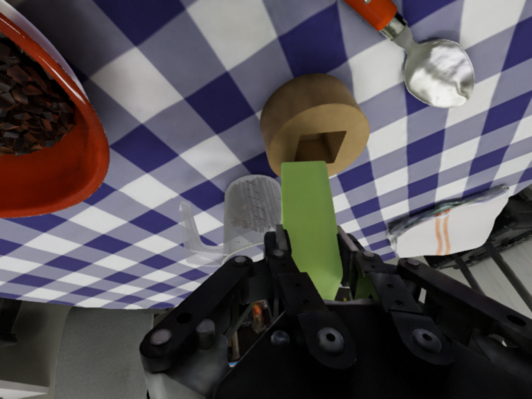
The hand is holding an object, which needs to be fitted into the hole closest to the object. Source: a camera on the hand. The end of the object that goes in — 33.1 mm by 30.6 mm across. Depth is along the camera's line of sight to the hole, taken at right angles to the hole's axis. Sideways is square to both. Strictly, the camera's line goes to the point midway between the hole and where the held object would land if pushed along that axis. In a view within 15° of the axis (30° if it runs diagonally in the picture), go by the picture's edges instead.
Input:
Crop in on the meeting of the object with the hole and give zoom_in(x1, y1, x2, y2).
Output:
zoom_in(140, 100, 390, 350)
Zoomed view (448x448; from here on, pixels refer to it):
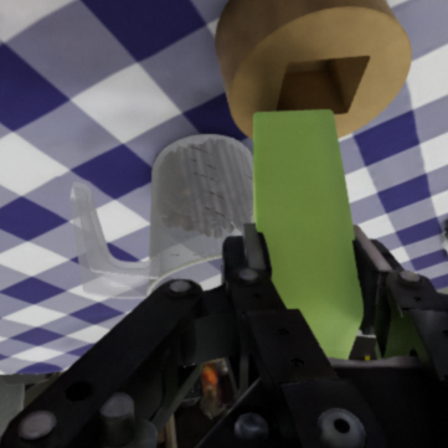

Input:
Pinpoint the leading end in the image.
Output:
(290, 131)

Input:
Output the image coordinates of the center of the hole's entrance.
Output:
(320, 89)

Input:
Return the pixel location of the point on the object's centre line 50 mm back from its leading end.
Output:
(300, 236)

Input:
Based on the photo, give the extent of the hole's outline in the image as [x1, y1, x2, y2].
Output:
[274, 55, 370, 120]

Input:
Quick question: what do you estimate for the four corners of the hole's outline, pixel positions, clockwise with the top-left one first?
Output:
(285, 62), (370, 55), (349, 113), (274, 120)

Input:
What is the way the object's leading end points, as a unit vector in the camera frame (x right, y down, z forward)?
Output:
[0.00, -0.83, 0.56]

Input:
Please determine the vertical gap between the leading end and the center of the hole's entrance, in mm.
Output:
19 mm

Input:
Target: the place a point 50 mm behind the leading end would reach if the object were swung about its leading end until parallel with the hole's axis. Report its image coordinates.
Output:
(324, 233)

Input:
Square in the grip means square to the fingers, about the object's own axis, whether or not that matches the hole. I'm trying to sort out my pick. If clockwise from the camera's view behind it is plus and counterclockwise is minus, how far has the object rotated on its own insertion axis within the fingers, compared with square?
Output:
-5°

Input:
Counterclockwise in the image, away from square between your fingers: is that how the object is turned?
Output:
Yes

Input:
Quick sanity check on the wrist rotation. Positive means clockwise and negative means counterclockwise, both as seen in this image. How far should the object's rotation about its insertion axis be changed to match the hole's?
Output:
6°

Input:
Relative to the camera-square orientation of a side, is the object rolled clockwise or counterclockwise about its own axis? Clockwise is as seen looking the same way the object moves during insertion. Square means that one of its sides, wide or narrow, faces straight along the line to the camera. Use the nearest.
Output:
clockwise

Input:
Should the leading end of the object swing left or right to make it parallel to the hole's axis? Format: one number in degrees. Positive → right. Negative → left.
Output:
-10

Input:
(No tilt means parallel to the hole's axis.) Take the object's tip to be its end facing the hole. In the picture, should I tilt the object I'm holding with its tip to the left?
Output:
Yes
